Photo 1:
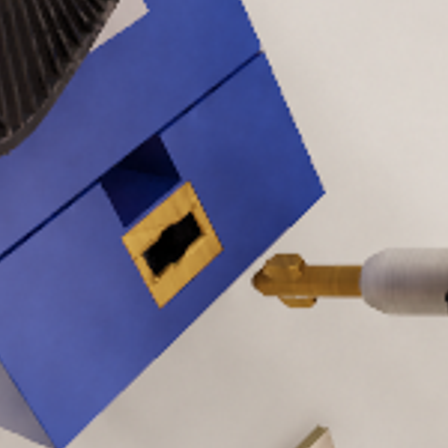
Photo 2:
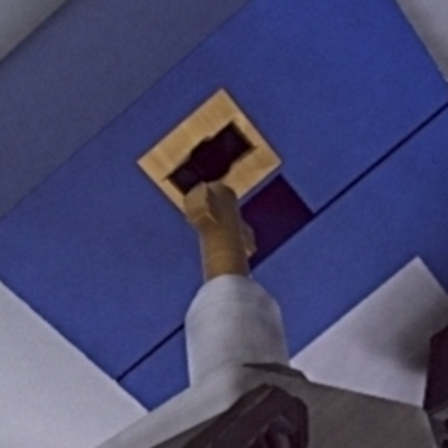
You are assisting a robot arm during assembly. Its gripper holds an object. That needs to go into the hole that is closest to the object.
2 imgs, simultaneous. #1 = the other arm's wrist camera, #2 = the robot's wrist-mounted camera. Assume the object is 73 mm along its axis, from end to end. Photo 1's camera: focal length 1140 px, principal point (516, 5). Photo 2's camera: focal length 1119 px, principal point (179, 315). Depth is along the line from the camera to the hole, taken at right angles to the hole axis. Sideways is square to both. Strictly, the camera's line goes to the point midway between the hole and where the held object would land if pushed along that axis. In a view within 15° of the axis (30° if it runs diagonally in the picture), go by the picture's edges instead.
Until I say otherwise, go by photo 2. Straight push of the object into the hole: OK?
No. Swing the object's tail end 13.6° to the right and 8.2° toward the top of the picture, pivoting on its leading end. Move the object 5.4 mm to the right and 4.5 mm toward the bottom of the picture. Then guide it straight in.
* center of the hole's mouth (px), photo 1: (174, 244)
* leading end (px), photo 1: (255, 280)
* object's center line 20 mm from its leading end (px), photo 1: (346, 280)
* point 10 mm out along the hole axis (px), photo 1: (208, 251)
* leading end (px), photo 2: (215, 189)
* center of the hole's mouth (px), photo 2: (211, 162)
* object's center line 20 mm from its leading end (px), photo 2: (226, 276)
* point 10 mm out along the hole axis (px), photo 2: (231, 188)
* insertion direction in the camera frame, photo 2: [-0.29, -0.52, 0.81]
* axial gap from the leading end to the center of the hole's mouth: 18.0 mm
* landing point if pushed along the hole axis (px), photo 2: (179, 140)
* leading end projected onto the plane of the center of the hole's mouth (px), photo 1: (194, 265)
